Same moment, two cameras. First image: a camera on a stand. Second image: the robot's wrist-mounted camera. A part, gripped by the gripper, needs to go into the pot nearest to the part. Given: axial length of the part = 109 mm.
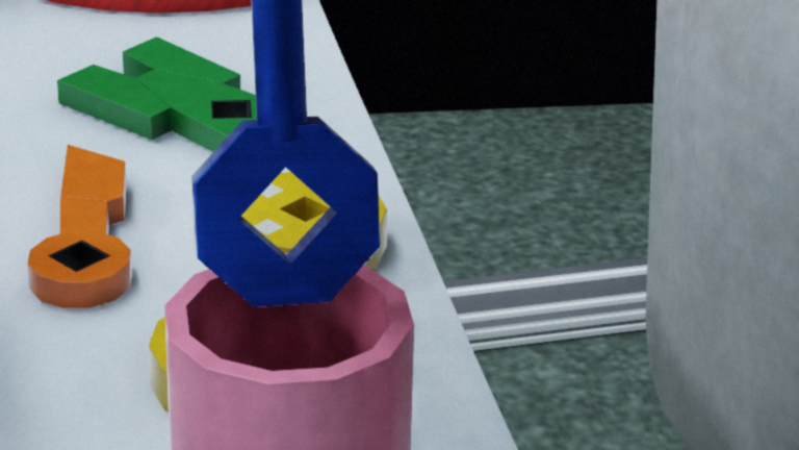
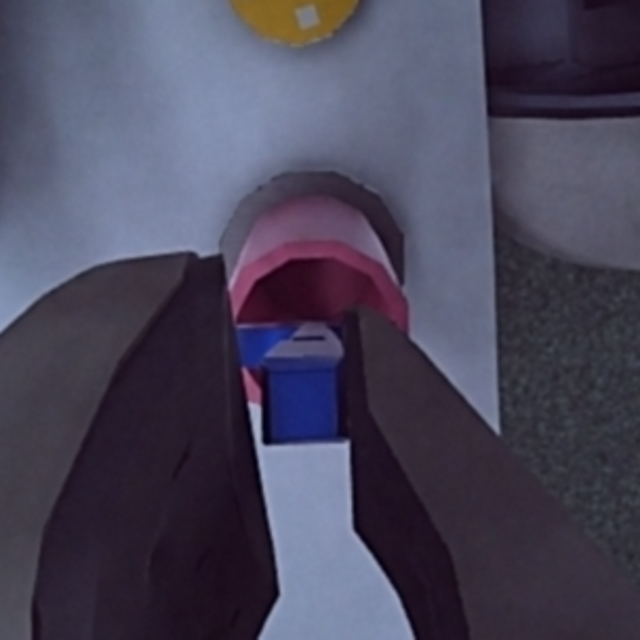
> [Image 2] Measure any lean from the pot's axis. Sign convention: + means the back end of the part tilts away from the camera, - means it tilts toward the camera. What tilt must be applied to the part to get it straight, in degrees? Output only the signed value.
+17
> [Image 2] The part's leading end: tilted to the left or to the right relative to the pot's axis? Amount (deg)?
right, 1°
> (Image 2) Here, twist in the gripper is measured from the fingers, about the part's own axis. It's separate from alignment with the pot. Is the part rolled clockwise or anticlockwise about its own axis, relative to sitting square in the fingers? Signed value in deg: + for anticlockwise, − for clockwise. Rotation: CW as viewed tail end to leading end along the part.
-2
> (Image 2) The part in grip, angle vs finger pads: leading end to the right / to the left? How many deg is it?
0°
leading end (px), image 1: [289, 300]
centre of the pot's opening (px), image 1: [289, 314]
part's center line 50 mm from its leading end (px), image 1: [278, 35]
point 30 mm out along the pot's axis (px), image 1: [288, 174]
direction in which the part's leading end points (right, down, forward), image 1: [0.03, 0.98, 0.22]
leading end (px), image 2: [315, 337]
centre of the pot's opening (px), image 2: [315, 333]
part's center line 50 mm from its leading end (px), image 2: [312, 353]
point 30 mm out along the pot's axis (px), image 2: [316, 385]
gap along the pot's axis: 3.1 mm
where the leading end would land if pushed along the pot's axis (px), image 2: [315, 333]
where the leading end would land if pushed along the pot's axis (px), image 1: [289, 314]
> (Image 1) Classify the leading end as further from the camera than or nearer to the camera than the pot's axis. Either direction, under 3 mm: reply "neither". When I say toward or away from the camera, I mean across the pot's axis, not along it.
neither
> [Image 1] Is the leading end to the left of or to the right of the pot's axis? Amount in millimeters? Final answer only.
right, 0.1 mm
